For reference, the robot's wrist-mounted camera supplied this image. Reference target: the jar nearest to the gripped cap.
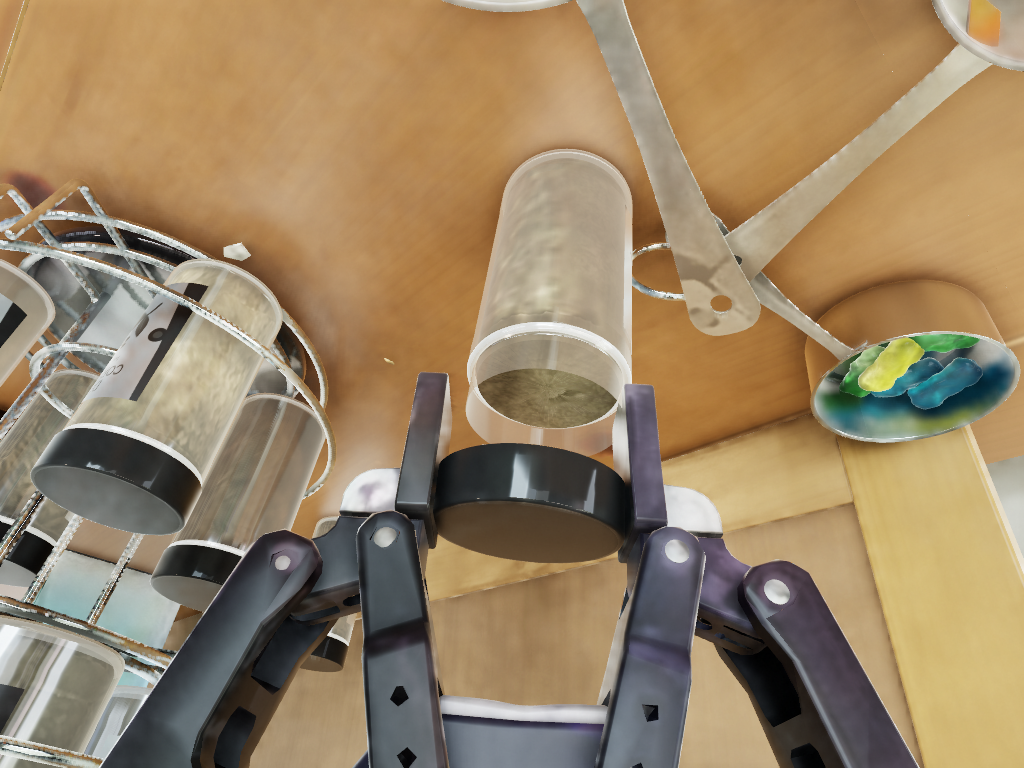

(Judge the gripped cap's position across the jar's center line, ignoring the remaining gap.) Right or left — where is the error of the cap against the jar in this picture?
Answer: Left
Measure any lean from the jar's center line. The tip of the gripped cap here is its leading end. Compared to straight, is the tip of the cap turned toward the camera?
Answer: Yes
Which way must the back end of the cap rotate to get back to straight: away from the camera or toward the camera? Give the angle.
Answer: Toward the camera, 7°
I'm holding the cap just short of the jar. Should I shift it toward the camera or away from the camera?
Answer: I should shift it toward the camera.
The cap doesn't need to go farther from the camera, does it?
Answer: No, it doesn't.
